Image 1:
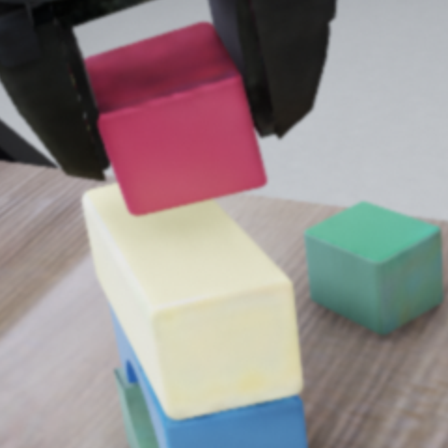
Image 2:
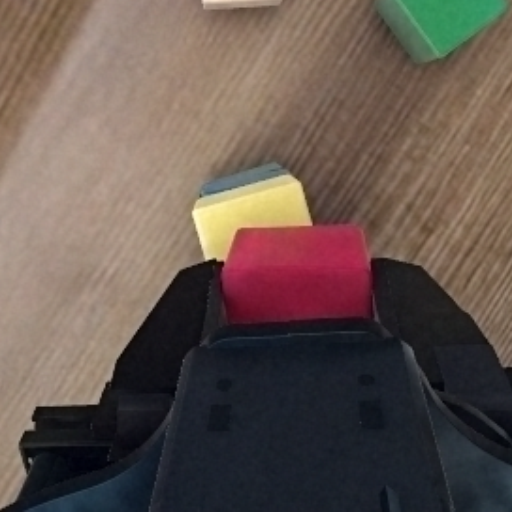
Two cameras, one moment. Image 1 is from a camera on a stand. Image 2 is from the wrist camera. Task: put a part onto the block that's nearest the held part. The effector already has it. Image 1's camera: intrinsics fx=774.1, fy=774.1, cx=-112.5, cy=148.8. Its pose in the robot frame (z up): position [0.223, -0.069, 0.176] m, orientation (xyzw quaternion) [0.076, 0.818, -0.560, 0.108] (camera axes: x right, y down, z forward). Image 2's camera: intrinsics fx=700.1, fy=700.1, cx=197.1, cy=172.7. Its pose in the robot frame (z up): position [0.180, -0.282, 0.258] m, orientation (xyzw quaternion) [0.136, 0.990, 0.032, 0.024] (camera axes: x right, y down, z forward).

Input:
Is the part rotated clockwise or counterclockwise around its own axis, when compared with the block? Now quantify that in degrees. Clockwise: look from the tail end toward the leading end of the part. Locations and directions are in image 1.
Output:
12 degrees clockwise
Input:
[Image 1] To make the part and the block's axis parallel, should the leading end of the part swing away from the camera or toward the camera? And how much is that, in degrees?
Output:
10 degrees toward
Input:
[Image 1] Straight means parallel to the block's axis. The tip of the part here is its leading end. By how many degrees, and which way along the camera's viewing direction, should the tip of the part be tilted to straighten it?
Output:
10° toward the camera
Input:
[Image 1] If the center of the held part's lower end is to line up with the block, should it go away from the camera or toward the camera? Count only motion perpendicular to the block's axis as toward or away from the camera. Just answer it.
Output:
toward
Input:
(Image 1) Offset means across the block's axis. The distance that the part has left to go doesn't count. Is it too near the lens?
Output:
No
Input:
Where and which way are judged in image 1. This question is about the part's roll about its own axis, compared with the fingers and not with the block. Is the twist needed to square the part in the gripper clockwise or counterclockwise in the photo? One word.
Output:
counterclockwise
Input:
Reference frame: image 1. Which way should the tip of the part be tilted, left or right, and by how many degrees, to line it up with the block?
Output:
Left, 6 degrees
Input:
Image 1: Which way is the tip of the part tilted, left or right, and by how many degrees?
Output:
Right, 6 degrees
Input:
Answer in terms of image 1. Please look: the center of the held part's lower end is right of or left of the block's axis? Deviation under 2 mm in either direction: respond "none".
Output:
right
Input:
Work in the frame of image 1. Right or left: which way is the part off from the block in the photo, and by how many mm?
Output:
Right, 5 mm
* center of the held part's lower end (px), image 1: [185, 168]
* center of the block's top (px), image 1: [169, 226]
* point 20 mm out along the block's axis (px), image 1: [158, 151]
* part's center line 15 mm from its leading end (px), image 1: [170, 117]
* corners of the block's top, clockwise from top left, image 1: [81, 189], [184, 164], [291, 277], [150, 309]
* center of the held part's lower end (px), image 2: [302, 282]
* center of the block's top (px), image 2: [276, 303]
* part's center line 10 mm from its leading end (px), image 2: [301, 299]
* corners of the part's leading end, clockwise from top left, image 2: [235, 226], [364, 222], [367, 337], [243, 338]
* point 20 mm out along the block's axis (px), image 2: [282, 325]
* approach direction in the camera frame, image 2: [0.04, -0.07, 1.00]
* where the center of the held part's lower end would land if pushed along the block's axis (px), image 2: [297, 272]
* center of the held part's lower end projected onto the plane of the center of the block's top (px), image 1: [191, 207]
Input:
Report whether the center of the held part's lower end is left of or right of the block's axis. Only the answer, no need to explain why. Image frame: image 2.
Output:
right
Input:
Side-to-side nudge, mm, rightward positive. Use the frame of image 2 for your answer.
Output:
-5 mm
